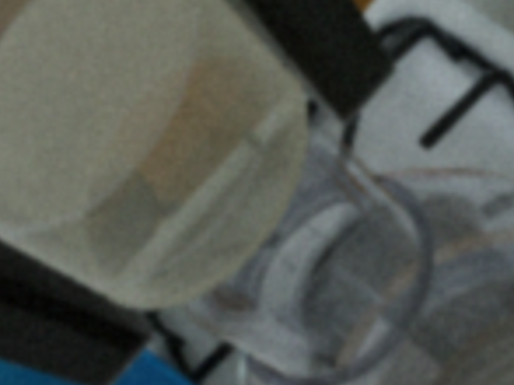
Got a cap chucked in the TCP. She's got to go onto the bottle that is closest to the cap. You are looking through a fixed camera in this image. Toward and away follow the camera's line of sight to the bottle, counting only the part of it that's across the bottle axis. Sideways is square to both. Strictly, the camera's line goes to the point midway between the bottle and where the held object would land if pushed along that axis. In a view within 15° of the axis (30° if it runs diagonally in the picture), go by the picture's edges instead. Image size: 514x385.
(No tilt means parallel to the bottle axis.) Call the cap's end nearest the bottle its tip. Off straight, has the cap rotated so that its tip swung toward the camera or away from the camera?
Away from the camera

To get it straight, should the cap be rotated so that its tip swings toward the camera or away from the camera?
Toward the camera

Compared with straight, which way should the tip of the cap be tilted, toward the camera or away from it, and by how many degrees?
Toward the camera, 4°
